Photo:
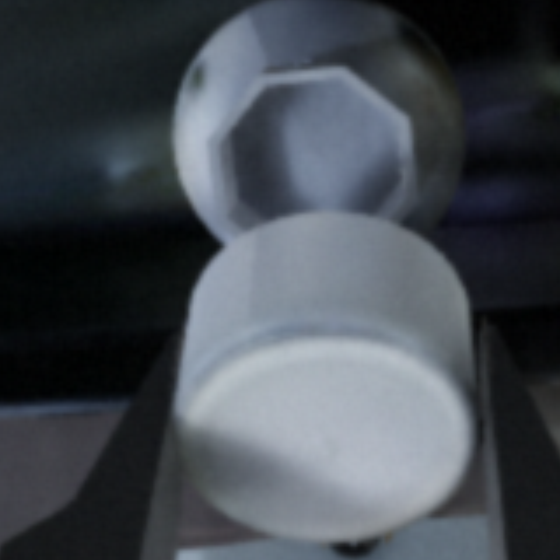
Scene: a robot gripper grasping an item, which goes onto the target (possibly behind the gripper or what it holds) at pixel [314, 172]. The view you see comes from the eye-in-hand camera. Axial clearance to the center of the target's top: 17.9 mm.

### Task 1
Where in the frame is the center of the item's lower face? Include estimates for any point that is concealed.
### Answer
(331, 322)
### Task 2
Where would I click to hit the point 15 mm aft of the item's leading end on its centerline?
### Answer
(332, 419)
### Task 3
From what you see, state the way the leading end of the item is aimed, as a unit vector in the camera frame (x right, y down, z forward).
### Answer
[-0.06, -0.56, 0.82]
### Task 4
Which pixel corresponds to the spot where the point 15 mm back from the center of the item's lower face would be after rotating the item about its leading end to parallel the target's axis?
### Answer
(329, 359)
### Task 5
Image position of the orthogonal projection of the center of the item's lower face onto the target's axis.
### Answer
(310, 195)
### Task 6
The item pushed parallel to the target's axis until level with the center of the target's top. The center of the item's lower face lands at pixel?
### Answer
(333, 286)
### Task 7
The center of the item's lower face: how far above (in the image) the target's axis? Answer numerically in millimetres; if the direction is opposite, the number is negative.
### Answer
-15
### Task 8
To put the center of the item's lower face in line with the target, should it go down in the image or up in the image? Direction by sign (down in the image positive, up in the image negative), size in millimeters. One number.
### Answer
-15
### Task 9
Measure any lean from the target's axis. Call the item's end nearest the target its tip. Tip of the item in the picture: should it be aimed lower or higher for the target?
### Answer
lower
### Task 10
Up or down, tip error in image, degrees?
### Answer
Up 27.7°
